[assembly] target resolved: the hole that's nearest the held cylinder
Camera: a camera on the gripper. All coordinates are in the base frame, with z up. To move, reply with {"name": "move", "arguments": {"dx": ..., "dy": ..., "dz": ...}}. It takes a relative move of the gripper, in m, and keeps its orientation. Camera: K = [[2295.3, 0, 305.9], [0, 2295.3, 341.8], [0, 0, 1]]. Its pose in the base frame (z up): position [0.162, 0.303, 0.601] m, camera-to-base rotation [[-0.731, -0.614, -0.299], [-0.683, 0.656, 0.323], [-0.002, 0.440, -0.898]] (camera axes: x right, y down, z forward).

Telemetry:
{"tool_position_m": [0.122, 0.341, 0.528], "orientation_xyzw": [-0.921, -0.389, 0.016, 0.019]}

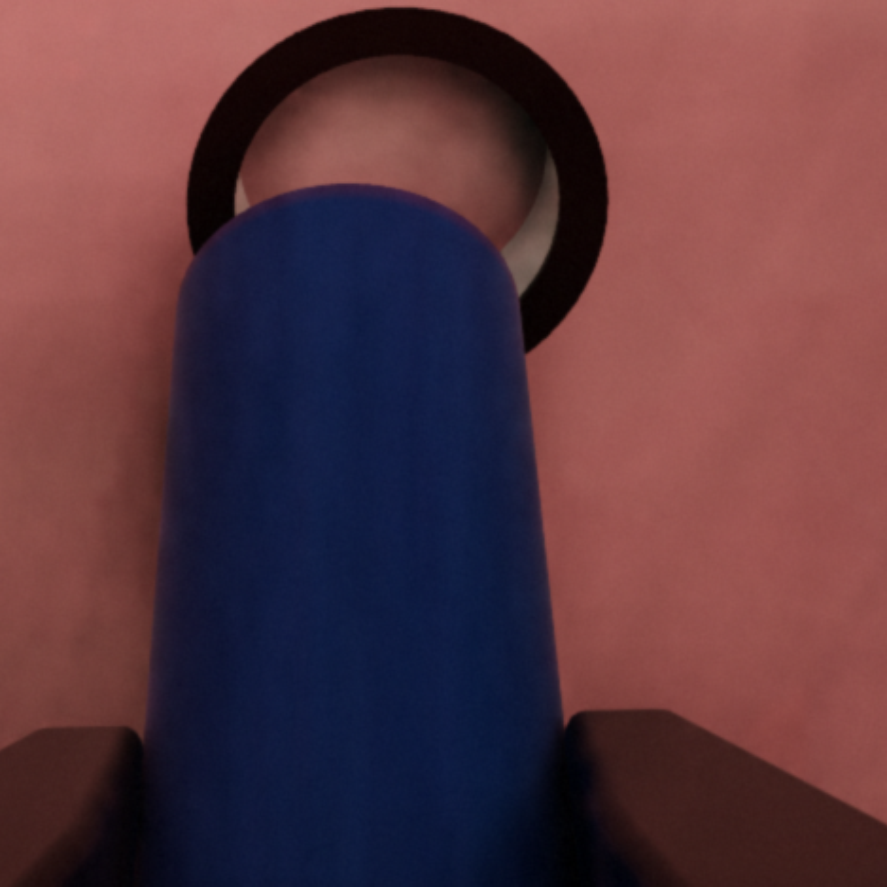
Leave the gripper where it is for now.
{"name": "move", "arguments": {"dx": 0.000, "dy": 0.000, "dz": 0.000}}
